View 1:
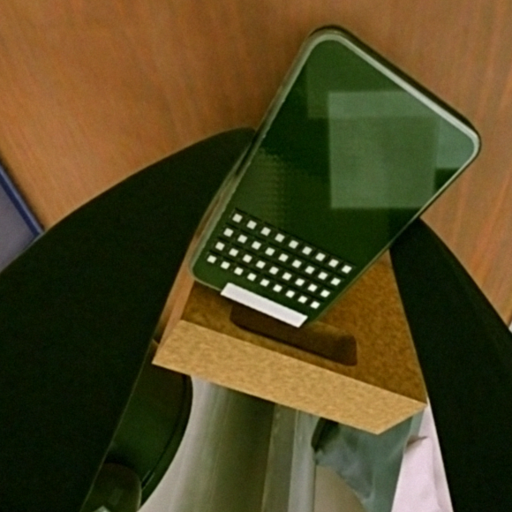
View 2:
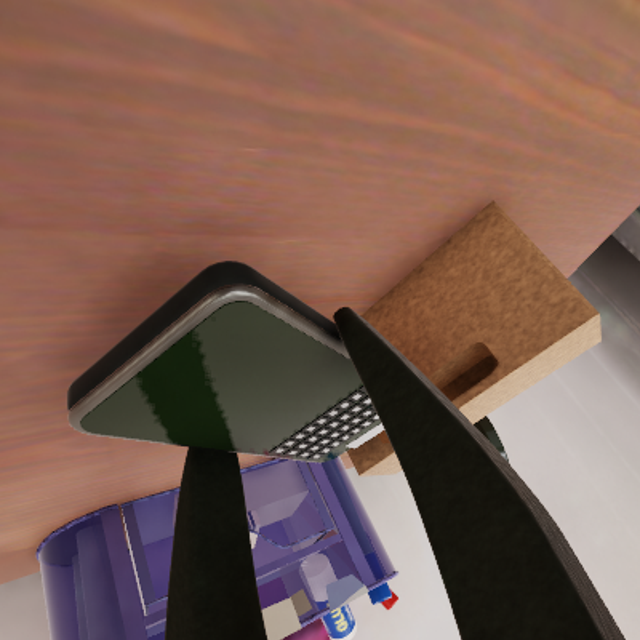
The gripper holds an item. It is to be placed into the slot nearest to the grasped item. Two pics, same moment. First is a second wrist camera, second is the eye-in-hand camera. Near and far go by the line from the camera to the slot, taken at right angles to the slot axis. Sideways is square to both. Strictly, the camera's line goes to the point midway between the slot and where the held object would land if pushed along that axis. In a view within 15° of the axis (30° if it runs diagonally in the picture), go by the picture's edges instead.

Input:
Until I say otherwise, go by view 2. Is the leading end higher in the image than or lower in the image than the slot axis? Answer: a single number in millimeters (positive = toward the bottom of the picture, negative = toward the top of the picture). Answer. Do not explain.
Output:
17
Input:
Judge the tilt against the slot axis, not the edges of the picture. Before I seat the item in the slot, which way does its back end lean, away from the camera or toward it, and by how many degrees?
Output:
Away from the camera, by 4.8 degrees.
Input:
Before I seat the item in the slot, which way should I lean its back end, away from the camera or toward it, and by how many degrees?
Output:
Toward the camera, by 4.8 degrees.
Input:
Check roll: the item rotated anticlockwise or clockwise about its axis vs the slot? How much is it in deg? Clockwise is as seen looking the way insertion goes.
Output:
clockwise, 2.9 degrees
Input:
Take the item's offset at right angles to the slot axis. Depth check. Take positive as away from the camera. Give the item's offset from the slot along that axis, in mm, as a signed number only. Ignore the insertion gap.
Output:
+18
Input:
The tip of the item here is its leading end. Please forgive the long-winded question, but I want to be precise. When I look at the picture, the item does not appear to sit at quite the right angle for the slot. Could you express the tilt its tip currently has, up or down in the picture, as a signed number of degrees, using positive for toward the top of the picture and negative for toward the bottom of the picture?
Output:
-4.0°
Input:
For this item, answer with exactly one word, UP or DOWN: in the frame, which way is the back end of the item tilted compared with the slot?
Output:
UP
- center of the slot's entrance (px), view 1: x=297, y=330
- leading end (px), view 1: x=250, y=294
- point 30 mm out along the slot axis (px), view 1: x=333, y=294
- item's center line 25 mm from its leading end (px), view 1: x=278, y=254
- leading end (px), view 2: x=372, y=423
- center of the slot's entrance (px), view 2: x=430, y=395
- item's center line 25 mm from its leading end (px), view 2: x=337, y=412
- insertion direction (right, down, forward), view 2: [0.54, 0.13, 0.83]
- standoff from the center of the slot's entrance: 9 mm
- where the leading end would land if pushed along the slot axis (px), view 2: x=381, y=425
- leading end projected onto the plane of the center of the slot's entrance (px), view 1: x=242, y=305
